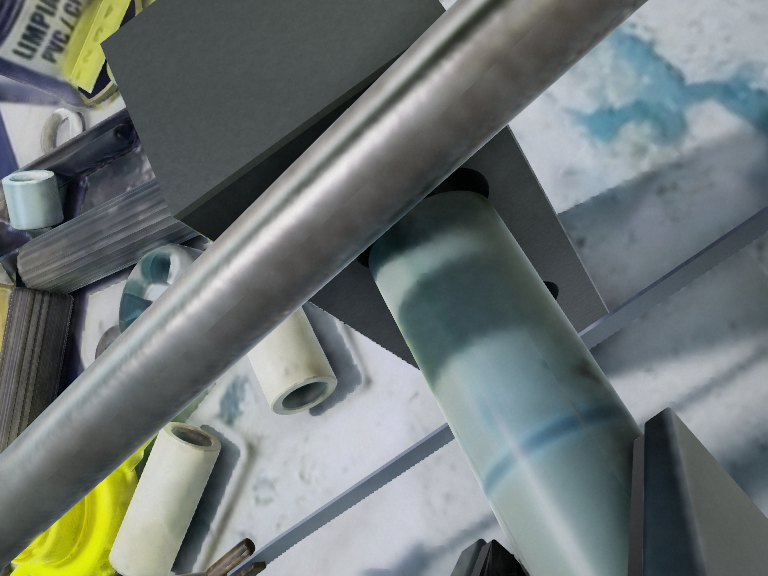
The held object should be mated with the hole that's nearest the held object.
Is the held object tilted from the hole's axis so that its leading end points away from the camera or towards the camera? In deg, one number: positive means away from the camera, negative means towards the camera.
6
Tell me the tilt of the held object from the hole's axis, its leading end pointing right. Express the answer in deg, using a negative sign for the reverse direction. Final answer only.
0
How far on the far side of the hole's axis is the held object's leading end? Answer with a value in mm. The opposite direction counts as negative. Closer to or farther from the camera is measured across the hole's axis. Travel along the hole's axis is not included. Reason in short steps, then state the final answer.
Leading end at (431, 240), hole at (421, 221)
Gap along the axis ≈ 1.4 mm
Pushed straight in, it lands at (427, 233)
Its miss has a component of 13.8 px away from the camera
Scale that way ≈ 2.83 px/mm
Offset = 13.8 / 2.83 = 4.9 mm
So: 4.9
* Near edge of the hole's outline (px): (400, 186)
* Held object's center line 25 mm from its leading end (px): (497, 352)
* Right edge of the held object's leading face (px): (491, 204)
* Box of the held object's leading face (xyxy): [367, 188, 493, 286]
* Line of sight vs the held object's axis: 55 deg
